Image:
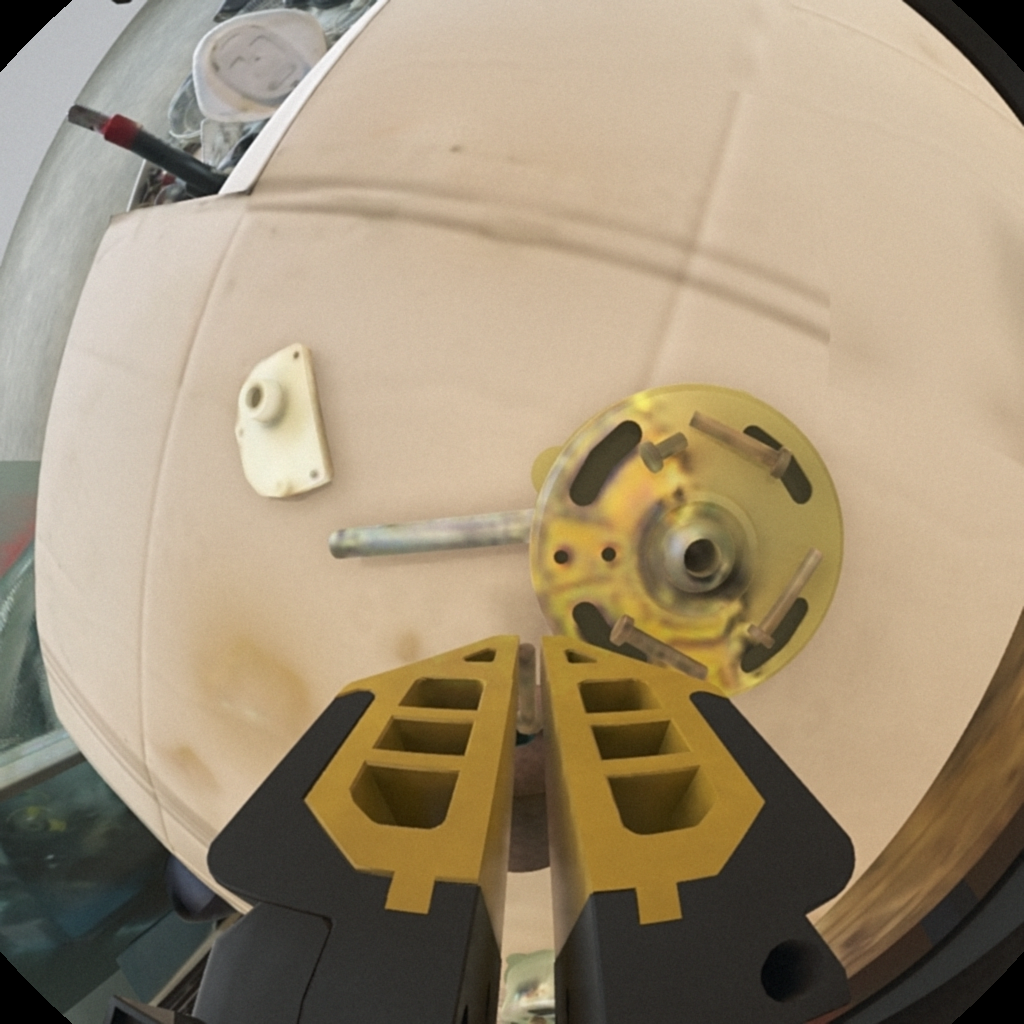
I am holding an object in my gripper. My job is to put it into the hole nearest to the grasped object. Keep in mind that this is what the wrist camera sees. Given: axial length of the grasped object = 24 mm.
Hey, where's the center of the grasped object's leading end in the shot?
[529, 724]

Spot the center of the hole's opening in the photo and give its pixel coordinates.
[516, 733]

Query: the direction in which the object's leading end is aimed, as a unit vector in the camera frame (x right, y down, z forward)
[0.05, 0.91, 0.42]

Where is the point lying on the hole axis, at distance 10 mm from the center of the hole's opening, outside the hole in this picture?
[515, 701]

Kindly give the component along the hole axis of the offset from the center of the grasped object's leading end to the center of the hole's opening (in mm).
1.1

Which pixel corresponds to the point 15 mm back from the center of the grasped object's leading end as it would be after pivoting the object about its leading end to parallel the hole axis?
[528, 675]

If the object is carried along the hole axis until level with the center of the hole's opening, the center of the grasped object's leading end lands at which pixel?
[529, 727]

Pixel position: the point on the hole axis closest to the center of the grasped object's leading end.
[516, 729]

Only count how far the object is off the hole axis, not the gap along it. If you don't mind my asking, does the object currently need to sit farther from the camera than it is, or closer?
closer

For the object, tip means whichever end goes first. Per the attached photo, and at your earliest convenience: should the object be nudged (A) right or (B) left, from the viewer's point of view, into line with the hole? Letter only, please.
B

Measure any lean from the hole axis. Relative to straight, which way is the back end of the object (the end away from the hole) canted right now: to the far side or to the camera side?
Camera side
